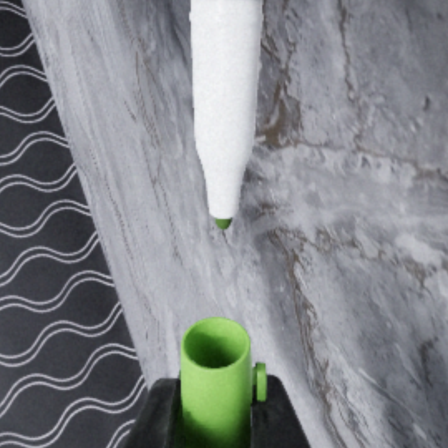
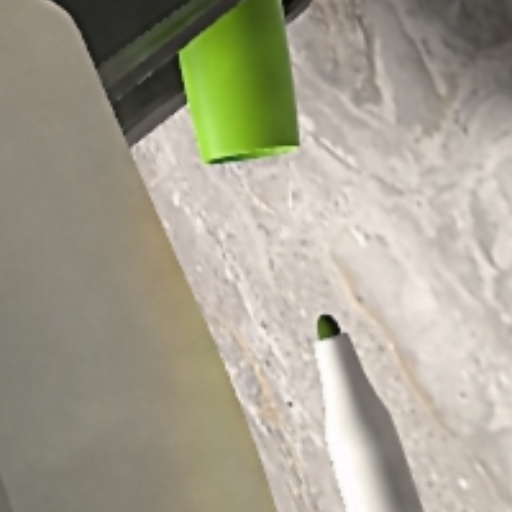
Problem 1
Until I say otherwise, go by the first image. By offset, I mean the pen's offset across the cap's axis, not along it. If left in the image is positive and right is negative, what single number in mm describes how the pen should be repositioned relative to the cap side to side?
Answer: +2 mm
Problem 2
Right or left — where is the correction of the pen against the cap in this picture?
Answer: Left
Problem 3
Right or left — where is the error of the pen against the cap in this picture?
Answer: Right
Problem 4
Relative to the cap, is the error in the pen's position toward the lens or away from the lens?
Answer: Away from the lens
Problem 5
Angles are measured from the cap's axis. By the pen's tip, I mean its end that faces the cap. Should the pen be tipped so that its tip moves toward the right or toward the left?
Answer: Its tip should move toward the right.
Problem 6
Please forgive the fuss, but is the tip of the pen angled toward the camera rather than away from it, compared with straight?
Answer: Yes
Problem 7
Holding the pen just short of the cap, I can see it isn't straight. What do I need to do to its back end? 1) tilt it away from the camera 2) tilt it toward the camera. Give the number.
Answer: 2
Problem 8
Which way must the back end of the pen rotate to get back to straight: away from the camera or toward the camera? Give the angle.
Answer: Toward the camera, 8°
